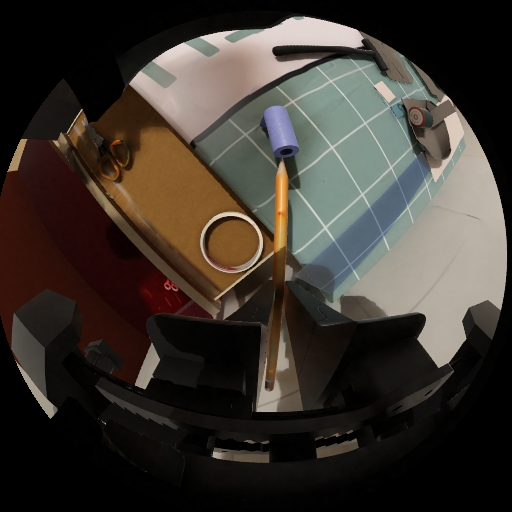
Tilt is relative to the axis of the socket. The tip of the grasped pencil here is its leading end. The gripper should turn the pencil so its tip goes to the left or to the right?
So the tip goes to the left.

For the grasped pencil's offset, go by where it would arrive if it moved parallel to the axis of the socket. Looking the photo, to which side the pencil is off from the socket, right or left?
Left

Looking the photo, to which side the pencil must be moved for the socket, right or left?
Right

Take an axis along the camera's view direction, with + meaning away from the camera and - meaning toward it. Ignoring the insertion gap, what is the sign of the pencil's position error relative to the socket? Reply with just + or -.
-

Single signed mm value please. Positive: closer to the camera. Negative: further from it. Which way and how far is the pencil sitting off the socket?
3.8
